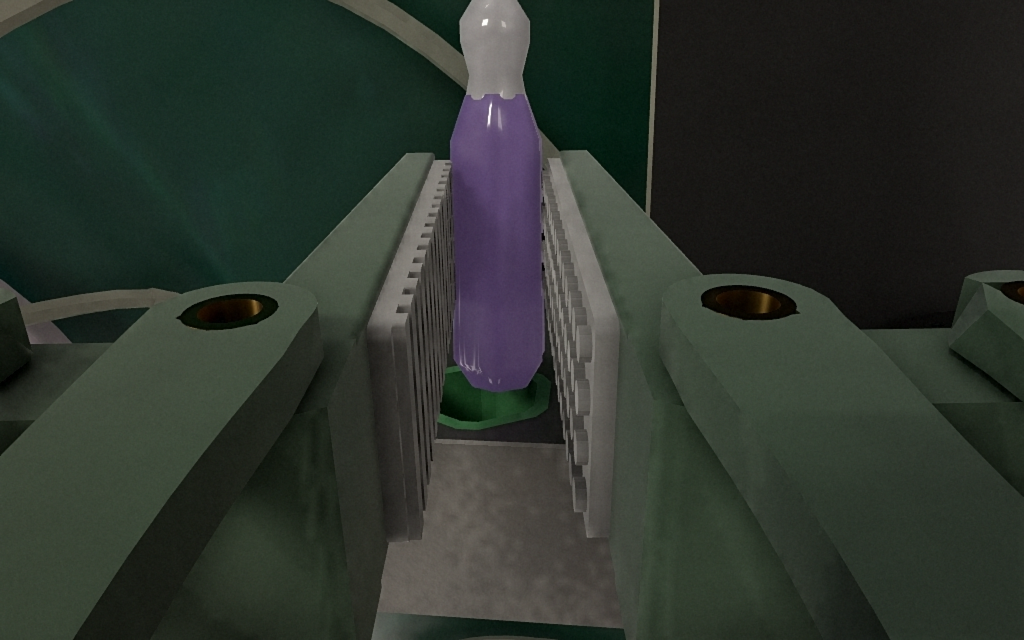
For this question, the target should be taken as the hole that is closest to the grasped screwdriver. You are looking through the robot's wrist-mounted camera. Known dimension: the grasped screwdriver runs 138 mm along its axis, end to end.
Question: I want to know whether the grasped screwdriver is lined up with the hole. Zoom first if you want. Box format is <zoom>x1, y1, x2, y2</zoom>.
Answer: <zoom>210, 80, 650, 520</zoom>
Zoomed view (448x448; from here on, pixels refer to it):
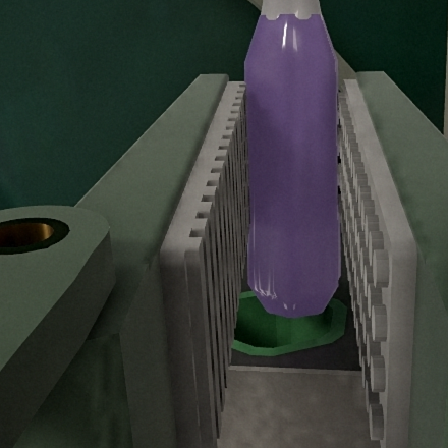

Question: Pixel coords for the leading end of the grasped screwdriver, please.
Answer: (295, 307)

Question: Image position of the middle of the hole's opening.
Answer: (274, 318)

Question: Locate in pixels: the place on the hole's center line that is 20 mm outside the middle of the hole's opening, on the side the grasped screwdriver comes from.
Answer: (270, 208)

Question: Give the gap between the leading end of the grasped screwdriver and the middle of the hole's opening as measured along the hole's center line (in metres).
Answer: 0.002 m

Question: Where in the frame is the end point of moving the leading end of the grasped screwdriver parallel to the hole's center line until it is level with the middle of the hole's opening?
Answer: (296, 319)

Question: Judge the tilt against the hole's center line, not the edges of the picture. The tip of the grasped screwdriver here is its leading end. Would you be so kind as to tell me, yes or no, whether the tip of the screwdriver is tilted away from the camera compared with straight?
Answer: No

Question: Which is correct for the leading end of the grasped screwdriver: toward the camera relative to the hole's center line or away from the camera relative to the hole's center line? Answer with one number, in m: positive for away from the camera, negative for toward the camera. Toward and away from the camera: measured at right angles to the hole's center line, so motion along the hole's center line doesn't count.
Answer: -0.001

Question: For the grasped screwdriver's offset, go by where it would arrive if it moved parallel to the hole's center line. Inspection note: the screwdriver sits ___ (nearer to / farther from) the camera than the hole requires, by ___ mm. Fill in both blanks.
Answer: Nearer to, 1 mm

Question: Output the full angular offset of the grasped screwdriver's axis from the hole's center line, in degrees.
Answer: 7 degrees
